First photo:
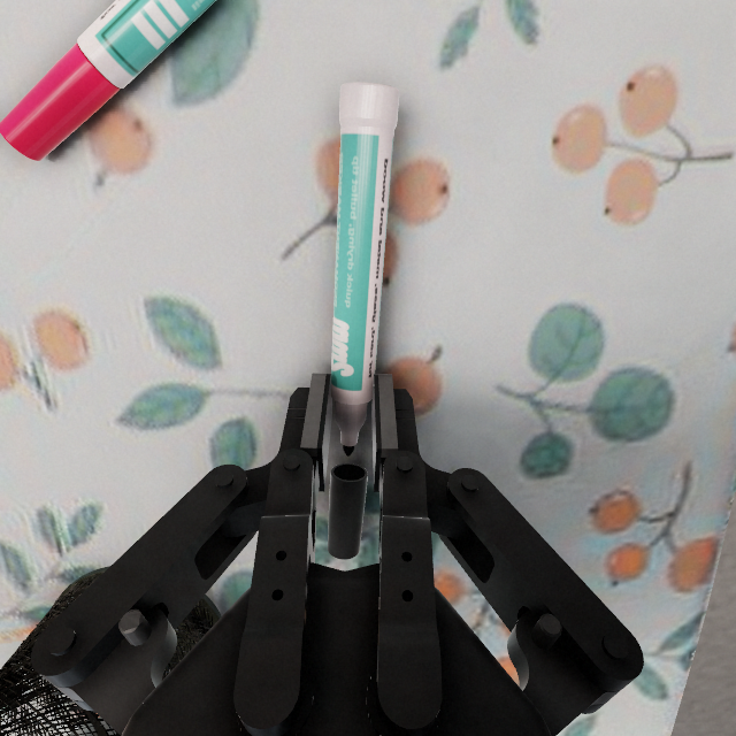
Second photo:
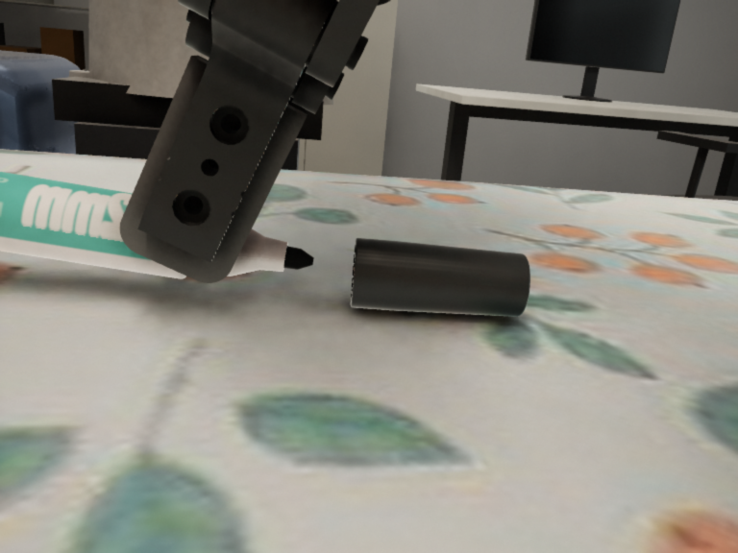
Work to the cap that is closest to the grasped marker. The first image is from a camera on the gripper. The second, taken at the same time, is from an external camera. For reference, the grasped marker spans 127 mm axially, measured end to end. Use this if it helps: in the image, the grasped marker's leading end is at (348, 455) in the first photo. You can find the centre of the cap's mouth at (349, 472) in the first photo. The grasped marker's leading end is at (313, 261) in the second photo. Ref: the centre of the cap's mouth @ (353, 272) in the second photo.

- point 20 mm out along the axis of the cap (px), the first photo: (352, 427)
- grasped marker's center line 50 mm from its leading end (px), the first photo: (355, 335)
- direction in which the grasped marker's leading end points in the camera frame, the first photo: [-0.07, 0.92, 0.38]
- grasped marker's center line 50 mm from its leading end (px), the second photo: (75, 223)
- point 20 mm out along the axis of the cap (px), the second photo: (261, 265)
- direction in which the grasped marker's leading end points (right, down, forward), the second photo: [0.98, 0.16, 0.09]
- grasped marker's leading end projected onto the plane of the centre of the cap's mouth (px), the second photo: (353, 264)
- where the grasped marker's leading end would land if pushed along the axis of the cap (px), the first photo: (346, 474)
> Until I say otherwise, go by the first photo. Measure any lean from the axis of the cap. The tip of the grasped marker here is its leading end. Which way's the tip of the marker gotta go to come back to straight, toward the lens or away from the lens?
Toward
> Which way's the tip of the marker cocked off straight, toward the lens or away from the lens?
Away
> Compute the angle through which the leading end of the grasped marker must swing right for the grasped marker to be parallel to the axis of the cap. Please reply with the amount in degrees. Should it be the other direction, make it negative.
-1
